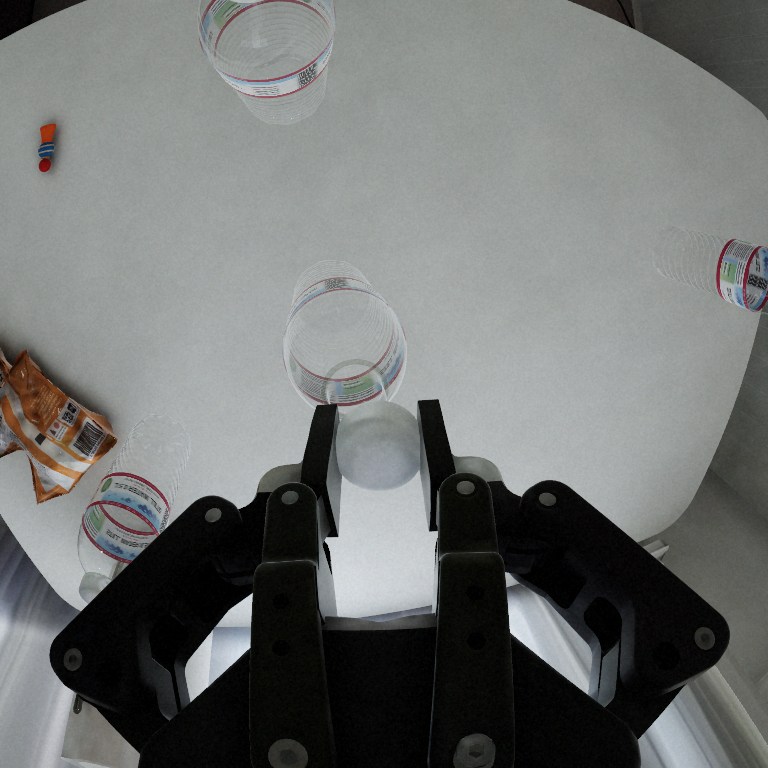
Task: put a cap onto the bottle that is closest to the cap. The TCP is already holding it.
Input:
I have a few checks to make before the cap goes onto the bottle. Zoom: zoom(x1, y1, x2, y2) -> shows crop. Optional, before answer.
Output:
zoom(280, 350, 440, 510)
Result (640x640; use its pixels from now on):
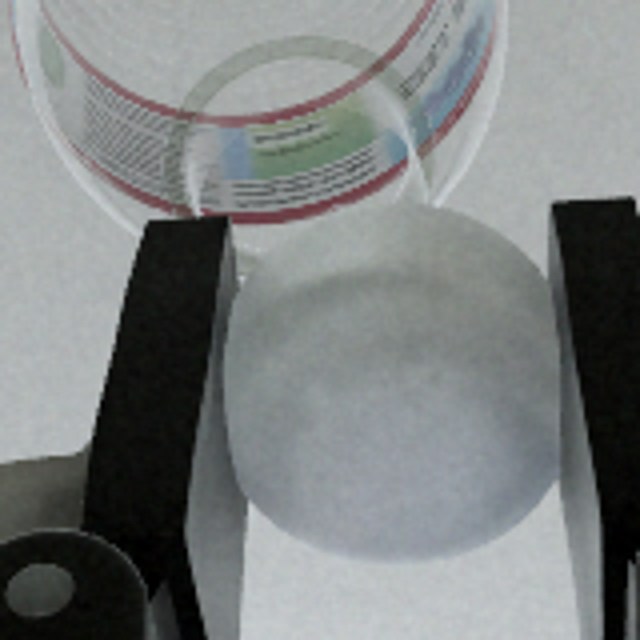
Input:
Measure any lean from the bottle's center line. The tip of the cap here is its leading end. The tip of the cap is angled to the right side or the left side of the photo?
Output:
It is angled to the right side.
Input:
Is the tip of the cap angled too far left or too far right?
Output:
Too far right
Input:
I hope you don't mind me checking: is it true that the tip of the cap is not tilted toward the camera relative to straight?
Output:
Yes
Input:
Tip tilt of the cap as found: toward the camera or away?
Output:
As found, the tip is tilted 7° away from the camera.
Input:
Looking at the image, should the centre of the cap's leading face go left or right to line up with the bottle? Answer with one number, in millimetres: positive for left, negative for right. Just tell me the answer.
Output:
3.4
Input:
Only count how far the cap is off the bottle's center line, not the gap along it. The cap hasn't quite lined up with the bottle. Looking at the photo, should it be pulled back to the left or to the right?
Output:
It should be pulled back to the left.
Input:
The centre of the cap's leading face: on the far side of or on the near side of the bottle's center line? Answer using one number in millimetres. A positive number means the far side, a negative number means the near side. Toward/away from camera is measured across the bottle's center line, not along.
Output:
0.9
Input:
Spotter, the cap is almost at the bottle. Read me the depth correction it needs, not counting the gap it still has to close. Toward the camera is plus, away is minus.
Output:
+0.9 mm
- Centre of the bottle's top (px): [313, 213]
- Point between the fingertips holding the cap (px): [392, 301]
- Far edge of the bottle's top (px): [342, 308]
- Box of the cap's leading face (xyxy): [223, 199, 567, 499]
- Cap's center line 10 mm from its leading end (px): [395, 420]
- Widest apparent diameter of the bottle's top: 234 px
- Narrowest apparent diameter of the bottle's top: 202 px
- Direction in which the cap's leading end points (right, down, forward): [-0.01, -0.36, 0.93]
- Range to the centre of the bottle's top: 15.2 cm
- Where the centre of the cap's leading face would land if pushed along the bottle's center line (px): [349, 210]
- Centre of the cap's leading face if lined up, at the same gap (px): [353, 360]
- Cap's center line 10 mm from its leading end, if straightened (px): [418, 428]
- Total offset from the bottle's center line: 3.5 mm
